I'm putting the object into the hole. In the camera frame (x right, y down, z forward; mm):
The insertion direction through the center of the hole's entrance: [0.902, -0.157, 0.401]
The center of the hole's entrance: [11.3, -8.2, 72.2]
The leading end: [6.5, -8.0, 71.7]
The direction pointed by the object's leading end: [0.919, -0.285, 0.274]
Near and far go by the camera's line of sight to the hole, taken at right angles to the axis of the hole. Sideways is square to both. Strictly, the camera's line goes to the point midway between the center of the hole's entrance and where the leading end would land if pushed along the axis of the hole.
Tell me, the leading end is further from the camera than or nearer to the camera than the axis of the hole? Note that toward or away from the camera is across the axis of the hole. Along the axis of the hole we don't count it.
Further

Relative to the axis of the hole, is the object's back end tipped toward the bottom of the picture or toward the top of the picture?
Down

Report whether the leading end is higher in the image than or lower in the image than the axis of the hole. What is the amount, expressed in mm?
0 mm

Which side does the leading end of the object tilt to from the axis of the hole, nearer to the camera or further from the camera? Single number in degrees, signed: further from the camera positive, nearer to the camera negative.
-7
